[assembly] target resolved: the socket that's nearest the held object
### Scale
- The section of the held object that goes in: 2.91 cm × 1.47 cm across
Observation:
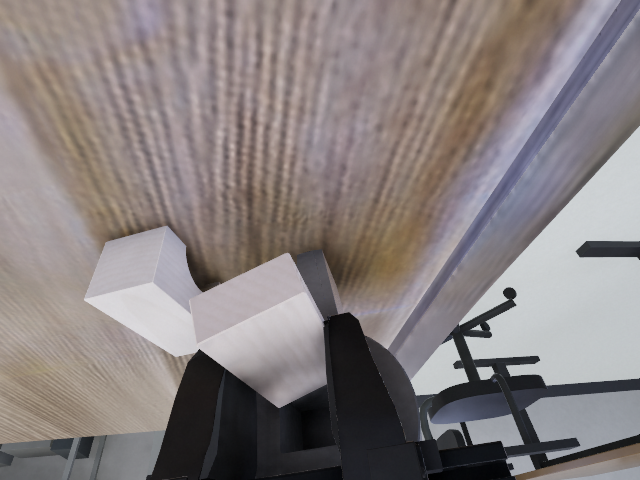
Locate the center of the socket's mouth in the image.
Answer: (325, 414)

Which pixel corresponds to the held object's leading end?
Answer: (307, 372)

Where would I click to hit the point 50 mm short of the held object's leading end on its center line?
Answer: (259, 313)

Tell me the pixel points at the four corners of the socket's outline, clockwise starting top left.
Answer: (278, 393), (367, 376), (379, 438), (280, 454)

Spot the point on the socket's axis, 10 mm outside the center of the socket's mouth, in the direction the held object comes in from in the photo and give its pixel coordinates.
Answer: (318, 407)

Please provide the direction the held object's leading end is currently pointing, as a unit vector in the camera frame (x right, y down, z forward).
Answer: [0.24, 0.61, 0.76]

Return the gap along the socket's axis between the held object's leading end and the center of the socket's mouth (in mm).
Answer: 2.0 mm

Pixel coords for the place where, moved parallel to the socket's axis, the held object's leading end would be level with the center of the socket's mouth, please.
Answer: (309, 374)

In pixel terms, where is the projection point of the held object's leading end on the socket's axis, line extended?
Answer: (324, 412)

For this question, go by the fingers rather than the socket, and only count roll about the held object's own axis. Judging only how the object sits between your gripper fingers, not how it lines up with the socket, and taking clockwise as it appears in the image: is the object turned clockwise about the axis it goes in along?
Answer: No

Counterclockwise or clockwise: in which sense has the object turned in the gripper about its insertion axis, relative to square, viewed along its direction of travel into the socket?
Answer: Counterclockwise

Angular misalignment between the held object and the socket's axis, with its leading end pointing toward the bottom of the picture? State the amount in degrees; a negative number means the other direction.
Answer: 0

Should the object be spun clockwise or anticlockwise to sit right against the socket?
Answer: clockwise

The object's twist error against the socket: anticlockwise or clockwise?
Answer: The twist error is anticlockwise.

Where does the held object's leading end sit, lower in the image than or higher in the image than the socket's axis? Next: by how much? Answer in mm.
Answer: Higher, 14.3 mm
